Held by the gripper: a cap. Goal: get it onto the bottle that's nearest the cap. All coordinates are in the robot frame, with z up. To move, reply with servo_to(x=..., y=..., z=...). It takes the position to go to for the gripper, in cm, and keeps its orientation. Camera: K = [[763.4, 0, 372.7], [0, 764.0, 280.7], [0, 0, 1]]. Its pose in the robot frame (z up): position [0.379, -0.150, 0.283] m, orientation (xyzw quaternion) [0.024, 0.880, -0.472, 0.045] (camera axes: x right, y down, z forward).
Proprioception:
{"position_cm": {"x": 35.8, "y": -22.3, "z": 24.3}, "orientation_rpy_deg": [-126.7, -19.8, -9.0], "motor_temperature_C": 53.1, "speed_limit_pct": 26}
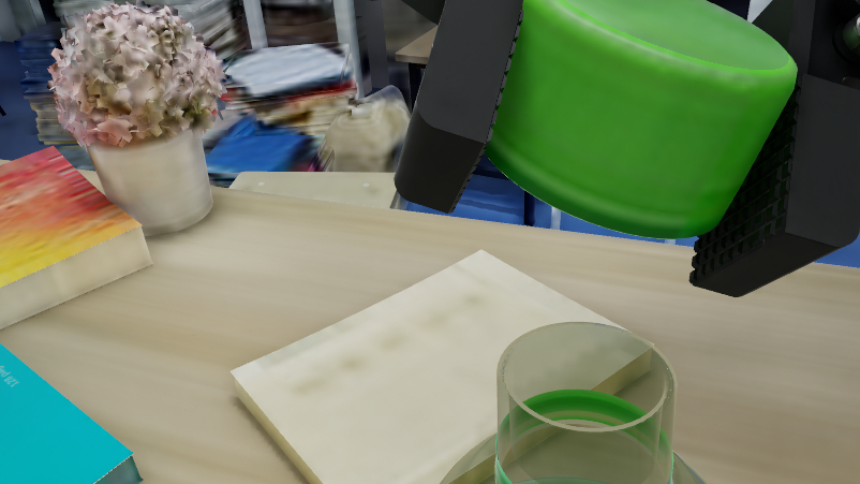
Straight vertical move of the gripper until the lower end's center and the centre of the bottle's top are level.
servo_to(x=35.8, y=-22.3, z=20.9)
